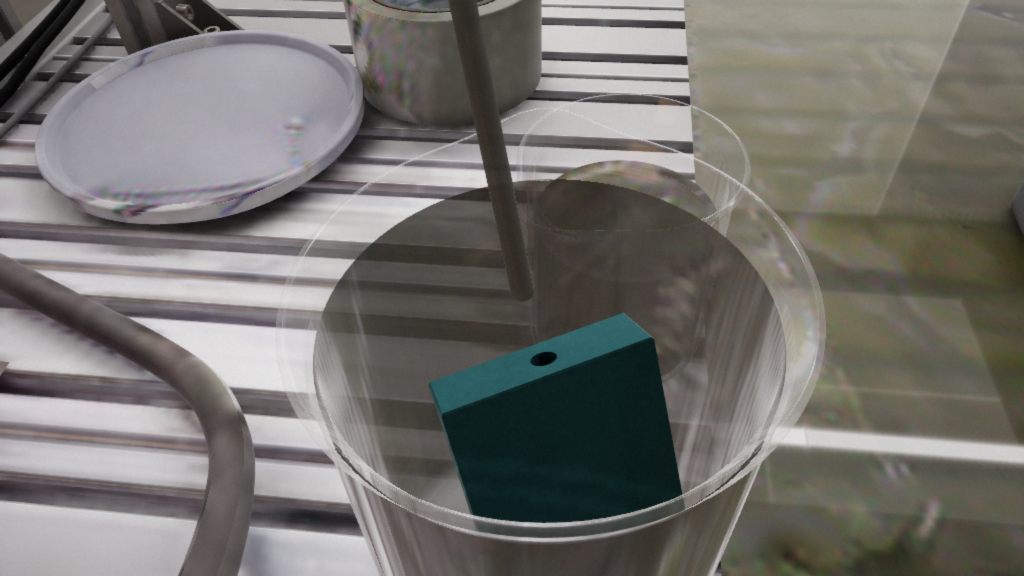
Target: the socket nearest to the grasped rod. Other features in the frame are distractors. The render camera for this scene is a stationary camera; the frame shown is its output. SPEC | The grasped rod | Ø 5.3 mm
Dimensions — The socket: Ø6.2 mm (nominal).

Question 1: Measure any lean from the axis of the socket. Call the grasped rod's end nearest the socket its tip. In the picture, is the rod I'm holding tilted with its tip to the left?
Yes
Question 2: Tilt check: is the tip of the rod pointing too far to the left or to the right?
left
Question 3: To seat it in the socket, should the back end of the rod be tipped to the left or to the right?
left
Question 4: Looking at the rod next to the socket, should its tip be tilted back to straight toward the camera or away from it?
Its tip should be tilted back away from the camera.
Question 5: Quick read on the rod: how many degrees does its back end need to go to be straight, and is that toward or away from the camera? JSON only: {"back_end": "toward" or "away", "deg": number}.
{"back_end": "toward", "deg": 2}
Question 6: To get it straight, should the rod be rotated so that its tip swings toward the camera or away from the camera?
Away from the camera
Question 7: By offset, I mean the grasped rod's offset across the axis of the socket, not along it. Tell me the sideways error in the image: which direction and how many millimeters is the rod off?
Left, 1 mm
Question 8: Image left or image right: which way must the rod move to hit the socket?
Image right
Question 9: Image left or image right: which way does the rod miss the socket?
Image left
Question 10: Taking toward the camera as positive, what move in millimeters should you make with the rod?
6 mm
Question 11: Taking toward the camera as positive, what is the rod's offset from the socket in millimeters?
-6 mm
